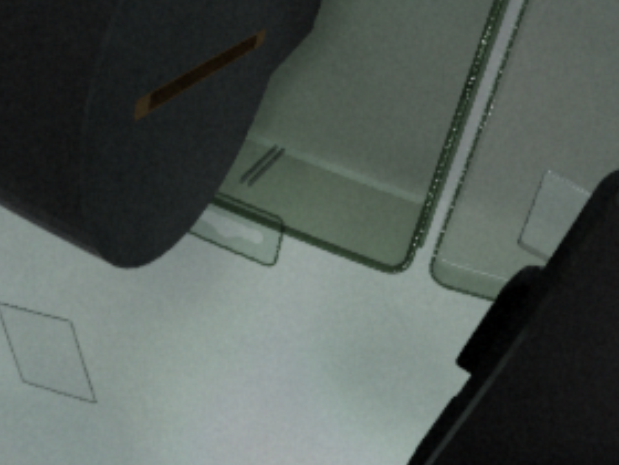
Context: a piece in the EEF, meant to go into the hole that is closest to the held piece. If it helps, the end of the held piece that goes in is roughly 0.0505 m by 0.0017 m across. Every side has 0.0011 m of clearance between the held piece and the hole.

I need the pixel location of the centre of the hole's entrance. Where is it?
[210, 67]
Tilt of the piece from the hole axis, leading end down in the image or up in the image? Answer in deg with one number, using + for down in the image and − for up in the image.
-10
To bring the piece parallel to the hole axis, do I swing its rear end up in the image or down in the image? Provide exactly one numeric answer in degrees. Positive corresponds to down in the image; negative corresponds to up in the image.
-10
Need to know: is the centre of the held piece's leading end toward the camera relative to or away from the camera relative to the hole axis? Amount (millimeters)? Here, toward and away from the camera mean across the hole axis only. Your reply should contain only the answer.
away, 32.2 mm
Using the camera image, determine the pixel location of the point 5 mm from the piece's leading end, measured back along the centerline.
[549, 210]
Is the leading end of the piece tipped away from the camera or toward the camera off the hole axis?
away
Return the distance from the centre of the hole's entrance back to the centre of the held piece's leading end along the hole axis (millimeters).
80.5 mm
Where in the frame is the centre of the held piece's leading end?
[533, 201]
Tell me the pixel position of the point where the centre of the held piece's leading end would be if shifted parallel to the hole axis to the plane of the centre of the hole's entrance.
[245, 95]
